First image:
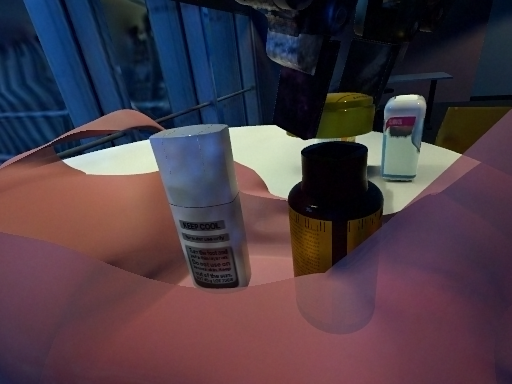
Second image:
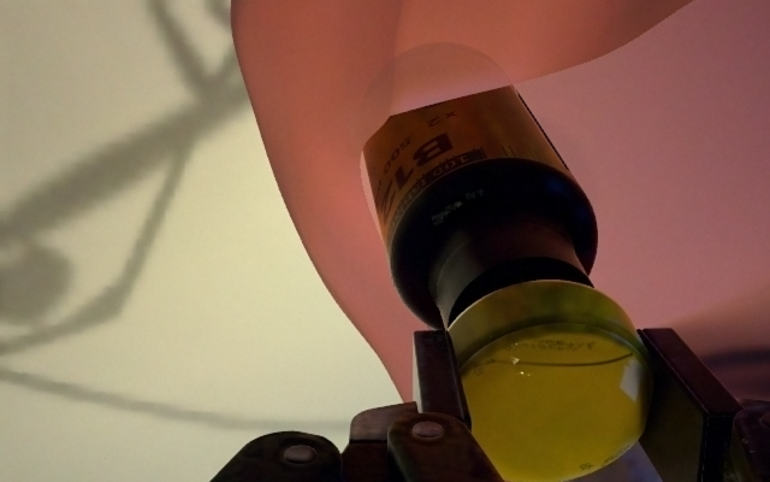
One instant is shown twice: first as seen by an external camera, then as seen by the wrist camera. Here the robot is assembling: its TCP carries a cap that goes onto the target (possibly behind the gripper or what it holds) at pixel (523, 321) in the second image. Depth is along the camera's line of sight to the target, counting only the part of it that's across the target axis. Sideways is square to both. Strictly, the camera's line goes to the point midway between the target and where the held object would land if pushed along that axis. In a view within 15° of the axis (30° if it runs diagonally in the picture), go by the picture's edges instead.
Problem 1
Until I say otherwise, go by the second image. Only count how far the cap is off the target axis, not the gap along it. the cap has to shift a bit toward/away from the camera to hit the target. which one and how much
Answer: toward, 2.9 mm
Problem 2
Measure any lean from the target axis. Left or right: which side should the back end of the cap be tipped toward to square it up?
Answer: Right
